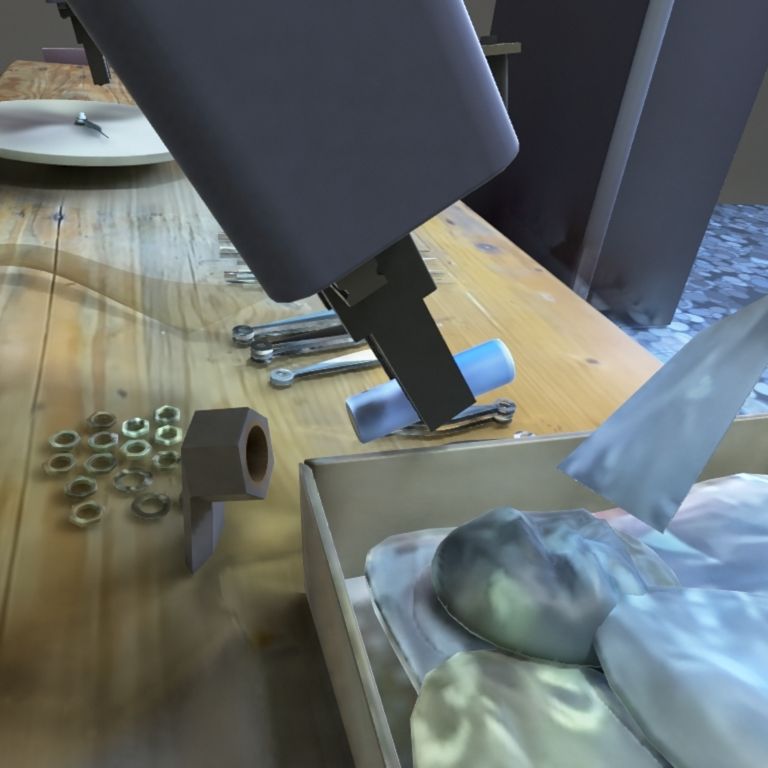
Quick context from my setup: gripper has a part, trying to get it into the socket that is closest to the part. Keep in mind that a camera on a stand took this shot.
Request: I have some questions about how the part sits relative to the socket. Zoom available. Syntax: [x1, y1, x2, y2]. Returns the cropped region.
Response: [190, 190, 600, 600]
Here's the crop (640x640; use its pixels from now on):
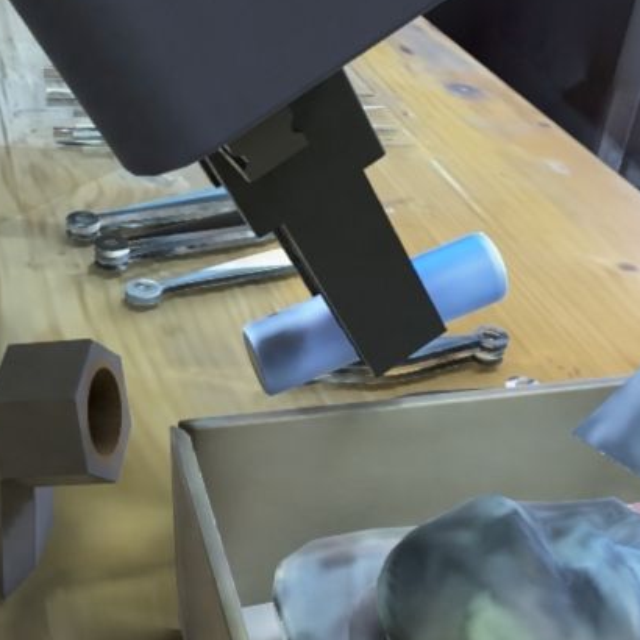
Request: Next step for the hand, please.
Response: Tilt the part's rear end 19° down in the image and 20° toward the camera, pivoting on its leading end. Move the part 7.5 mm down in the image. Then push it straight in.
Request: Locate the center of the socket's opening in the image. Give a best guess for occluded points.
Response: (105, 412)
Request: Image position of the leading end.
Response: (253, 362)
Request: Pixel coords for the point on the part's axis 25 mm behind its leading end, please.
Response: (375, 313)
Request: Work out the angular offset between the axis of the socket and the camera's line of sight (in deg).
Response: 68°
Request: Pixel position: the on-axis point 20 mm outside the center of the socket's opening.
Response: (205, 406)
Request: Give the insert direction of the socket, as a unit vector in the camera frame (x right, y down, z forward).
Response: [-0.98, 0.07, 0.19]
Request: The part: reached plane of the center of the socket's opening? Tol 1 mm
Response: no
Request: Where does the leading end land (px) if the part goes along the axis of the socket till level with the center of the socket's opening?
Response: (101, 372)
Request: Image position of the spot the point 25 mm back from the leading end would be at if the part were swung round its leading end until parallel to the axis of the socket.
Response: (387, 353)
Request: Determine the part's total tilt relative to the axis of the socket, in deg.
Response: 27°
